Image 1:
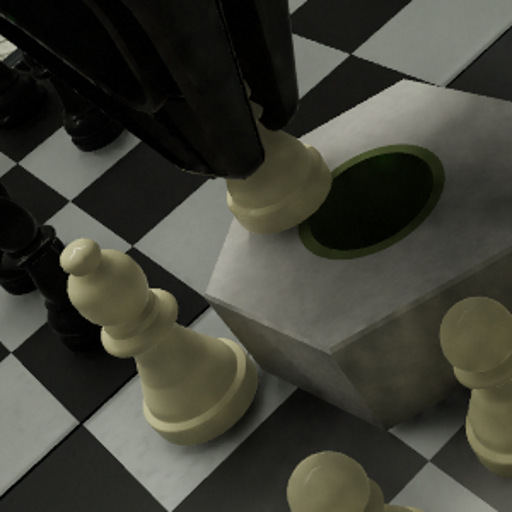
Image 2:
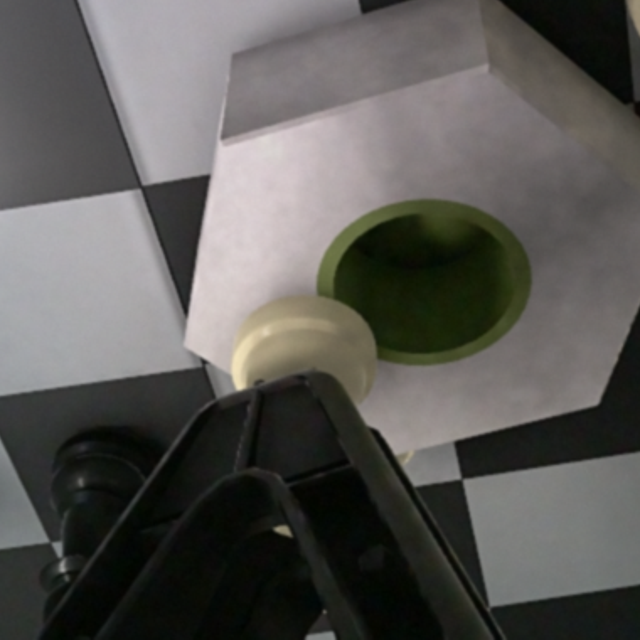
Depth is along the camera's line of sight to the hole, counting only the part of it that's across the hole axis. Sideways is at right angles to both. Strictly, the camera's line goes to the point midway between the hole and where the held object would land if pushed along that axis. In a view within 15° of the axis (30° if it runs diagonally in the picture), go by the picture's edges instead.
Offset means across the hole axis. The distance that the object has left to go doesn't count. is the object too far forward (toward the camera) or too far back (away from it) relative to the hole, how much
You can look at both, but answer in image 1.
too far back, 11 mm
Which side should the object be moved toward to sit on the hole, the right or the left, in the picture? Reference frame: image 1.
right
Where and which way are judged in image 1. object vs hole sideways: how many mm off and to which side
10 mm, left
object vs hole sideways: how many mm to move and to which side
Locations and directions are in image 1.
10 mm, right
